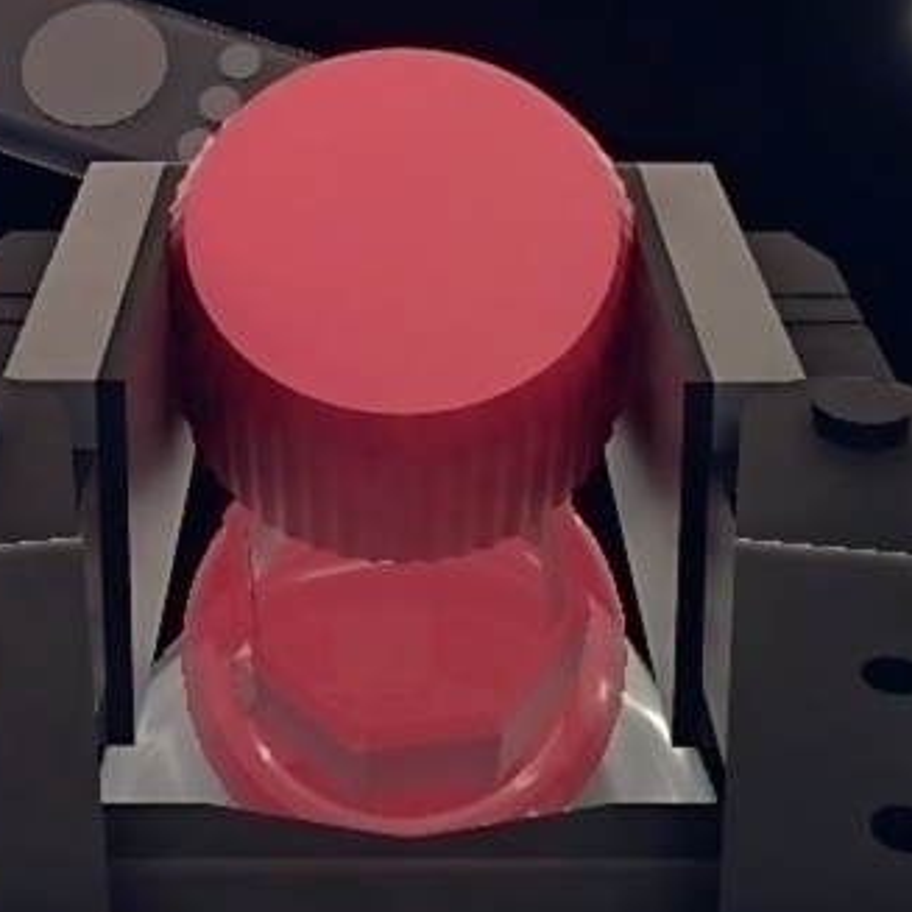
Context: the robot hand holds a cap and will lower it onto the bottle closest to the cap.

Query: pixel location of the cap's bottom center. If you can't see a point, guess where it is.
x=401, y=352
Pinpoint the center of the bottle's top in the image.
x=404, y=563
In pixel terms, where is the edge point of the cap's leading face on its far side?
x=403, y=167
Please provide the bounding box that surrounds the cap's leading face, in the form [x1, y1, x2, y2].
[177, 167, 626, 564]
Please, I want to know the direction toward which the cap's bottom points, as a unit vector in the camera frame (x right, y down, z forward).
[0.00, 0.67, 0.74]
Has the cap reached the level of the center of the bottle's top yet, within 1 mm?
no
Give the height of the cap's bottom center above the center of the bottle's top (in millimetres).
5 mm
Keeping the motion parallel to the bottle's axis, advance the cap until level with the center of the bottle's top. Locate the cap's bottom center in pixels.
x=401, y=386
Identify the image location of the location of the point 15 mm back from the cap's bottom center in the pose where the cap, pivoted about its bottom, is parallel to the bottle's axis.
x=402, y=250
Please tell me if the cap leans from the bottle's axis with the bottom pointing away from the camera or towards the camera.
towards
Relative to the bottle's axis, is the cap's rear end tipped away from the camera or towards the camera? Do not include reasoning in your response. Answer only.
away
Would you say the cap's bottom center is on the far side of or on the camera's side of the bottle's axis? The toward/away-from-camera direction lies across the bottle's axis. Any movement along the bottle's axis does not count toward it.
far side
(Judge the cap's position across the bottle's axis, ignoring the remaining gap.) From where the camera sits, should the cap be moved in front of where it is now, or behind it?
in front
